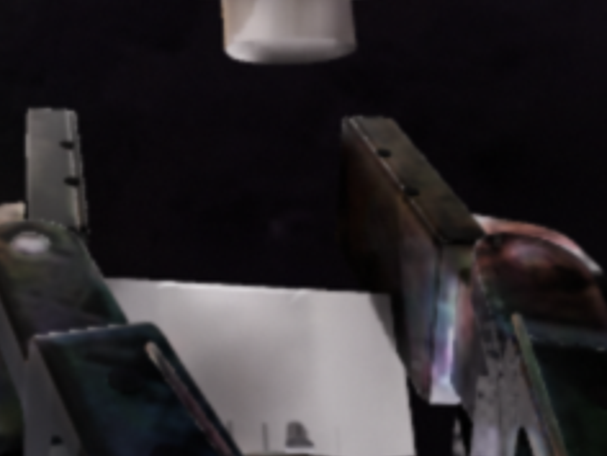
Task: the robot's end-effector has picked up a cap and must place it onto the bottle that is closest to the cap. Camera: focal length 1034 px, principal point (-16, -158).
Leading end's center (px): (220, 287)
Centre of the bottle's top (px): (290, 51)
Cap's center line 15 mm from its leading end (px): (225, 408)
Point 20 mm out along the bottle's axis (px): (303, 198)
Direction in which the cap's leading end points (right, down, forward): [0.05, -0.91, 0.42]
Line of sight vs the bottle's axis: 78°
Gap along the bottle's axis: 31.3 mm
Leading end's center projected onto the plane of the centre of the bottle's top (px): (208, 64)
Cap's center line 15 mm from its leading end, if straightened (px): (227, 408)

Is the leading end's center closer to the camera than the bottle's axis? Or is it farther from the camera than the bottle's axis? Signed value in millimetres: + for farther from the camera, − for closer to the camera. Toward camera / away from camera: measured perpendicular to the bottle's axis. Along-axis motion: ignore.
7.9

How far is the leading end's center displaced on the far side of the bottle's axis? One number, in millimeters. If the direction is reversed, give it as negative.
7.9

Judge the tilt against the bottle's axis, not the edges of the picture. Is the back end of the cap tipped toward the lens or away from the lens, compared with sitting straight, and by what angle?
Toward the lens, 2°

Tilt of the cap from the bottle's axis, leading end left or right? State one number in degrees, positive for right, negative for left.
1

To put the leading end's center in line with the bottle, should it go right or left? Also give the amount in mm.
Right, 11.9 mm
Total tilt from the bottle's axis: 2°
